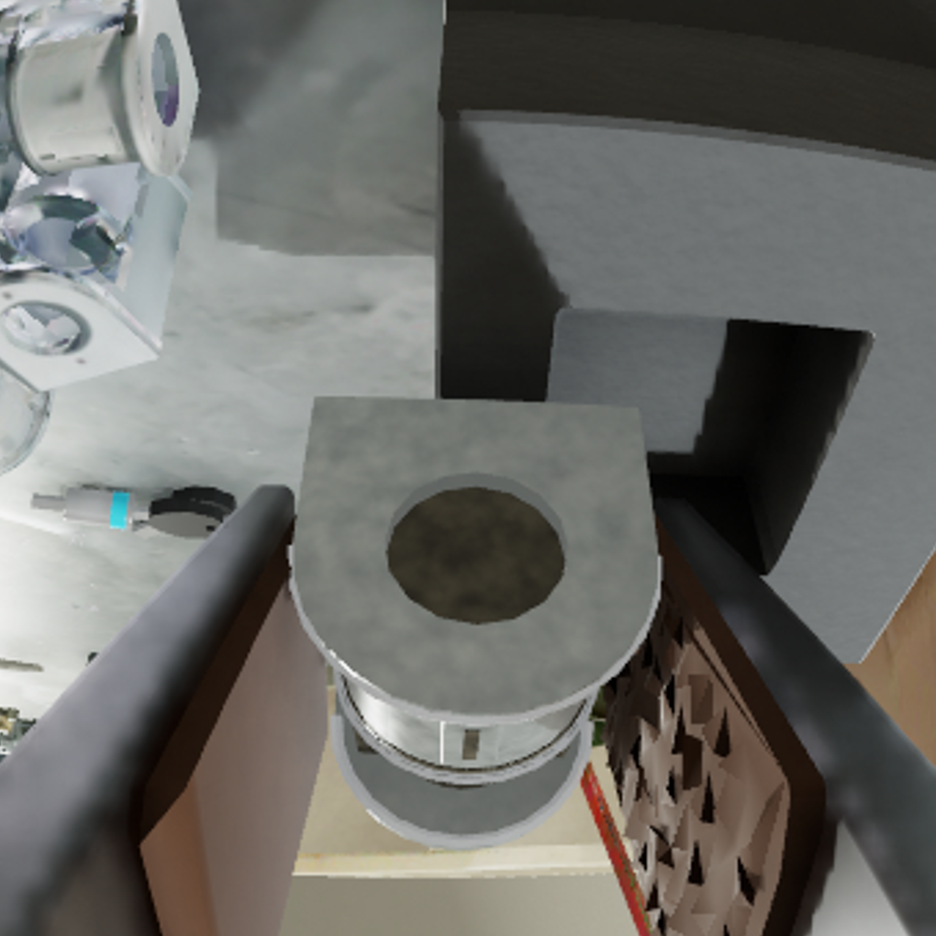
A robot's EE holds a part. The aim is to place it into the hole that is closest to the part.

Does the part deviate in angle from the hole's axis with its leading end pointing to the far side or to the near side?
Near side

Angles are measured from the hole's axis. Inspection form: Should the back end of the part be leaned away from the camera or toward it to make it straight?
The back end should be leaned 5° toward the camera.

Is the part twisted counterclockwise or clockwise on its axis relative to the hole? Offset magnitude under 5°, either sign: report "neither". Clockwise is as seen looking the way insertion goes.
neither

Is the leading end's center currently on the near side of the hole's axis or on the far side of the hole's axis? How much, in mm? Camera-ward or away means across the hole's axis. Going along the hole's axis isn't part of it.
Near side, 4.4 mm

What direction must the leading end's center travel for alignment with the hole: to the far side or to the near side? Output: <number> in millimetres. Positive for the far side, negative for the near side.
4.4

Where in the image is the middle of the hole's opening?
(685, 463)

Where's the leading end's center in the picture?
(469, 523)

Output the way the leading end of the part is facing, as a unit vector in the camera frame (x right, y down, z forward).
[0.01, -0.84, 0.54]

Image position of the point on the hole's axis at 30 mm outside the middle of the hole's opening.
(730, 699)

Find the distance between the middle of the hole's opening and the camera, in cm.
10.3 cm

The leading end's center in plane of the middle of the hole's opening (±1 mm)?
No

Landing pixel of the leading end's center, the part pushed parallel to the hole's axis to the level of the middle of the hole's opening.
(469, 457)

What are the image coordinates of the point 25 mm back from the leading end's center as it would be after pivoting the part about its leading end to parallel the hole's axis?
(468, 744)

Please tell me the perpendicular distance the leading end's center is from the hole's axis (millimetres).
24.0 mm
